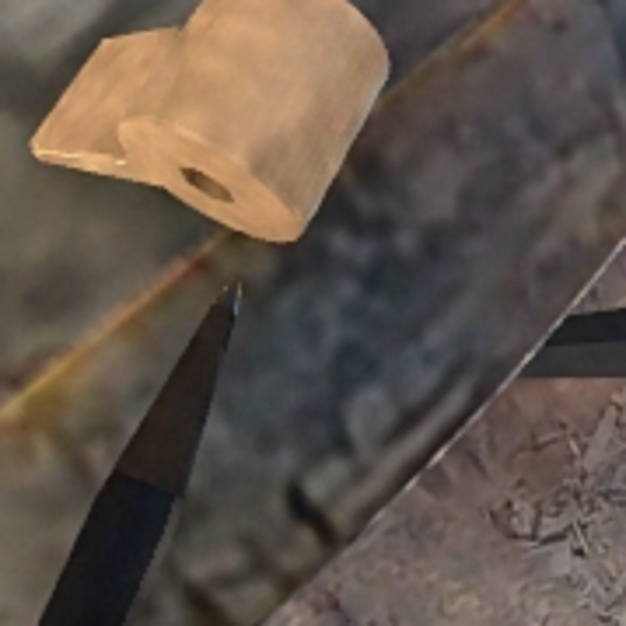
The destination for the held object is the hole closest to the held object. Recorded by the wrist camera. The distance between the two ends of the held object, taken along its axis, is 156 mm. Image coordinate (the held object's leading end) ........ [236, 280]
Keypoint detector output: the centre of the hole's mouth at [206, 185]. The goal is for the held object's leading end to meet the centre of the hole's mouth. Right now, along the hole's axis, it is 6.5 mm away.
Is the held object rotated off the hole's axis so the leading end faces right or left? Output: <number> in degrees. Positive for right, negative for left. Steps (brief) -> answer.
Leading end at [236, 280]
30 mm back along its center line: [103, 585]
If it were straight, that would be at [68, 562]
The difference has a component of 40.3 px right
At about 11.75 px/mm, that's 40.3 / 11.75 = 3.4 mm
Its back end leans asin(3.4 / 30) = 7° that way, so its leading end points left
Final answer: -7
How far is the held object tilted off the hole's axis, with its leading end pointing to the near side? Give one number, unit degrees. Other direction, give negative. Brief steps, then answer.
If it were straight, the held object would be seen about 79° from end-on
It's seen about 74° from end-on
Its back end leans 79 - 74 = 5° to the near side, so its leading end points to the far side
Final answer: -5
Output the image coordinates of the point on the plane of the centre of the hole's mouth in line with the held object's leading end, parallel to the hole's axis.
[270, 221]
